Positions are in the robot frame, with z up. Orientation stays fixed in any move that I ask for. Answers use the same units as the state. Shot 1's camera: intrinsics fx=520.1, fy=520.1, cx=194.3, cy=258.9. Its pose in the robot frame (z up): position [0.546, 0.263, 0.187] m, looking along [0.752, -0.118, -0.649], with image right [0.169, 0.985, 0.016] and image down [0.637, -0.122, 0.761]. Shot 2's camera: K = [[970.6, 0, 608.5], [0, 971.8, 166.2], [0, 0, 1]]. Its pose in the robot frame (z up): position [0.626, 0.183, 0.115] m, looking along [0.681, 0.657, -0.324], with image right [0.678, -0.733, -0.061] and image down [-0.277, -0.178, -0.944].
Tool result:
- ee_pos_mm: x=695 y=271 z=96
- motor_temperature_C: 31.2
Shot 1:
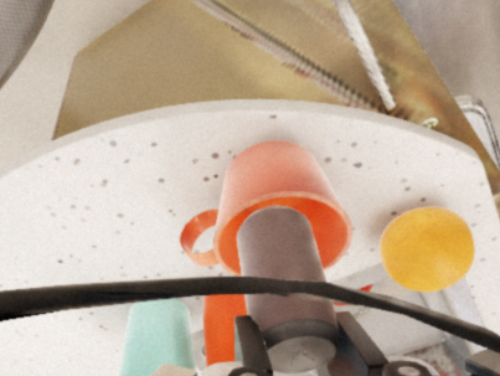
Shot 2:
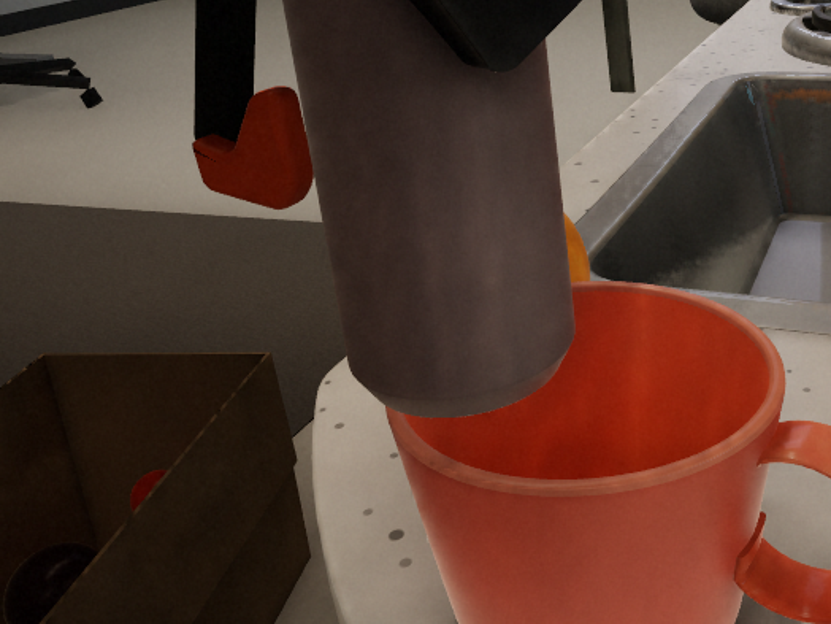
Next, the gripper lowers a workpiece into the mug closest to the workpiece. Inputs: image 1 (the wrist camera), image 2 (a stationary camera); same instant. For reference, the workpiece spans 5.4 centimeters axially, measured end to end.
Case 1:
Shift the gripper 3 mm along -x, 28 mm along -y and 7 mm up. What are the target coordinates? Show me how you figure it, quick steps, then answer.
Now at x=695 y=271 z=96
Move by x=-3 y=-28 z=7
x: 695 - 3 = 692
y: 271 - 28 = 243
z: 96 + 7 = 103
=> x=692 y=243 z=103

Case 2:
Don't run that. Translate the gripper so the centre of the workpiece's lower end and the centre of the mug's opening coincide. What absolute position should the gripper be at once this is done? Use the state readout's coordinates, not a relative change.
x=719 y=275 z=83
